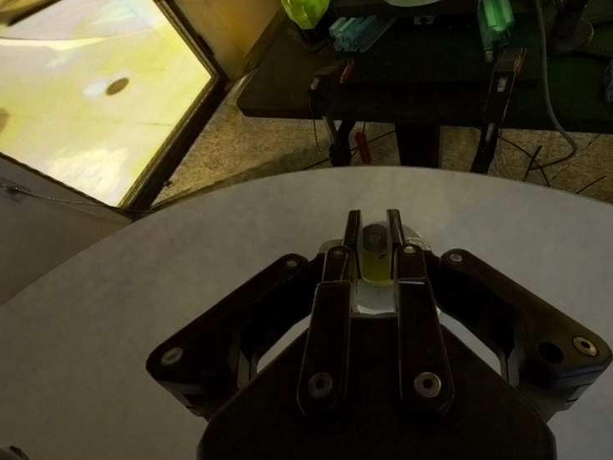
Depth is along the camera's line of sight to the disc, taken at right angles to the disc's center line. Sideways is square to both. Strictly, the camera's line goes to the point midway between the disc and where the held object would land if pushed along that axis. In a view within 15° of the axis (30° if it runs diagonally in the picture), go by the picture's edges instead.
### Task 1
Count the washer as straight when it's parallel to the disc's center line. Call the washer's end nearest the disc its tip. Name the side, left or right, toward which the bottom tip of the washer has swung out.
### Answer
left
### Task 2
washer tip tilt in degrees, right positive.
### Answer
-9
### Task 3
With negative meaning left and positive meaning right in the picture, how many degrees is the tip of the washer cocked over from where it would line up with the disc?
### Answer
-9°
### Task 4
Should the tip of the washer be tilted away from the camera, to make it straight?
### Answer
No
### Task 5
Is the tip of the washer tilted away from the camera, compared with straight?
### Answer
Yes
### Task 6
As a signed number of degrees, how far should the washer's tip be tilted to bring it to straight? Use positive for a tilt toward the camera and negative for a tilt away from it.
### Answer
+8°
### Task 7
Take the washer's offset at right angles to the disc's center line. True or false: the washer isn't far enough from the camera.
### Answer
False
